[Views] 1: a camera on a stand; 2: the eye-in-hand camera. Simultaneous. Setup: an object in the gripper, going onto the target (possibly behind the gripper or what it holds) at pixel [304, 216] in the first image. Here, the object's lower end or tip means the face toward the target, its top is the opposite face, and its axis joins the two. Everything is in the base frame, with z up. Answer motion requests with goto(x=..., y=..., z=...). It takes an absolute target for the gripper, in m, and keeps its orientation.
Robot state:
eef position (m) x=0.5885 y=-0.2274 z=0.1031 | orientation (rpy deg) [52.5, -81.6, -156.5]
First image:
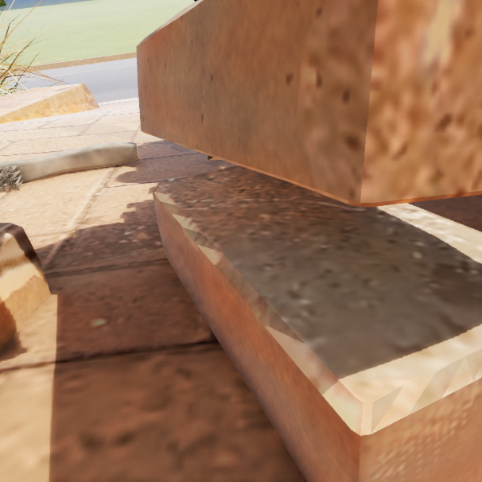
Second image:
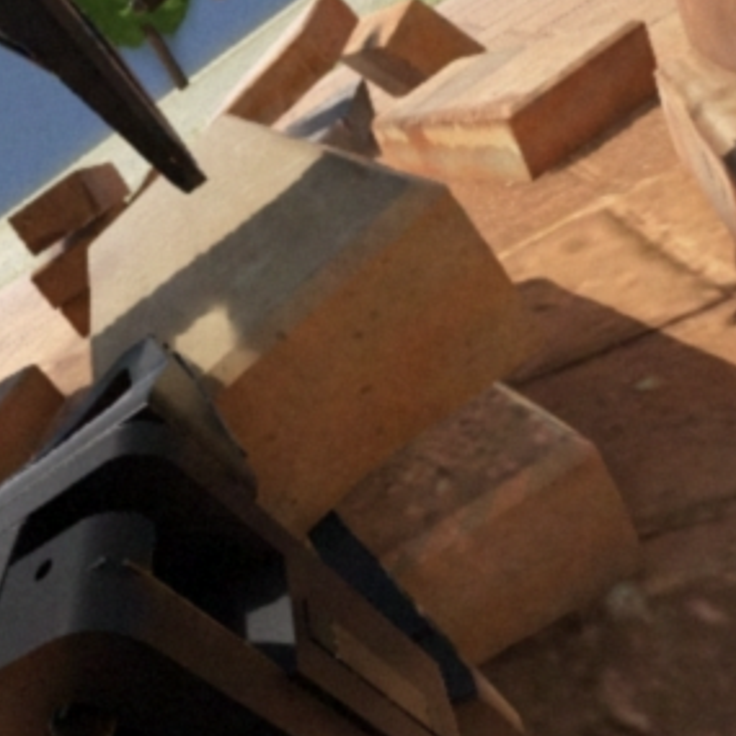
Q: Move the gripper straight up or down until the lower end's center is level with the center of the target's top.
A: goto(x=0.5885, y=-0.2274, z=0.0697)
